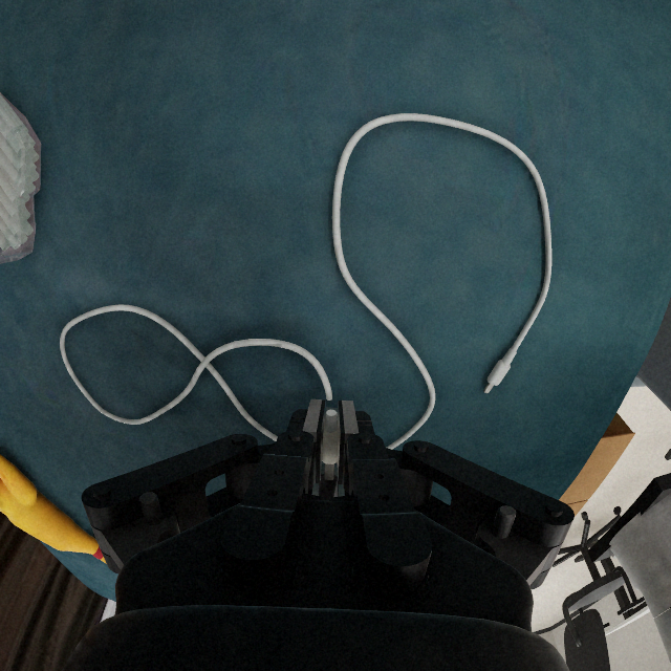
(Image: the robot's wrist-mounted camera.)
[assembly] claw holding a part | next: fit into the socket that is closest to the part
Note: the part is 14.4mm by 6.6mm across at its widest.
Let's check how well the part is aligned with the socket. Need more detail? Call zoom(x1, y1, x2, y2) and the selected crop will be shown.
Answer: zoom(290, 380, 430, 520)
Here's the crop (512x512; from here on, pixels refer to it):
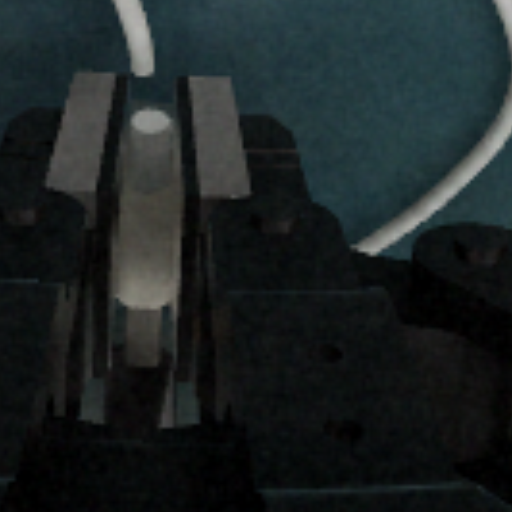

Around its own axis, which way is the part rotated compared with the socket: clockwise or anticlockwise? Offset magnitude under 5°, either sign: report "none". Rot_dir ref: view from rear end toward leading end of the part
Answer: none

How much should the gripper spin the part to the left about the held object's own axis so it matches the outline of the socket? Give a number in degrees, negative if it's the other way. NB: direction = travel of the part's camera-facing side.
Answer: -1

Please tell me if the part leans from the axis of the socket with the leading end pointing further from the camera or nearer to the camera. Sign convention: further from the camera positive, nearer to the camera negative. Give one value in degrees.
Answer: 1

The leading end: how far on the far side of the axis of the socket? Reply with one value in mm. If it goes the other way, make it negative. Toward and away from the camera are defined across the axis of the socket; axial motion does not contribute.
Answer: 9.5

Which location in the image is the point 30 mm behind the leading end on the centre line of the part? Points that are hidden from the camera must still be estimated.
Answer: (149, 165)

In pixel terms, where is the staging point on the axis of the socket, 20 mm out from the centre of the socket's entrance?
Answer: (155, 297)

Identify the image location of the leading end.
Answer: (143, 329)

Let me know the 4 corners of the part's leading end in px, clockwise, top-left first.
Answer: (127, 294), (161, 296), (159, 366), (123, 364)

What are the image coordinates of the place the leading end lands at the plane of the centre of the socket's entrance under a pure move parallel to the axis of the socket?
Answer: (141, 340)

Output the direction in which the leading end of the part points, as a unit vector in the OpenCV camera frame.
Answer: [-0.03, 0.88, 0.48]

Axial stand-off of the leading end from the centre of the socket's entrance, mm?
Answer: 2.4 mm

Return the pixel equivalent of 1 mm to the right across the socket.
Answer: 8.0

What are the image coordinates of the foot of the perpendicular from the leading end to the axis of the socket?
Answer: (141, 387)

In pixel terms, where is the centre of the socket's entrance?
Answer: (139, 398)

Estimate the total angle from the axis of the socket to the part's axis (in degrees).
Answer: 4°
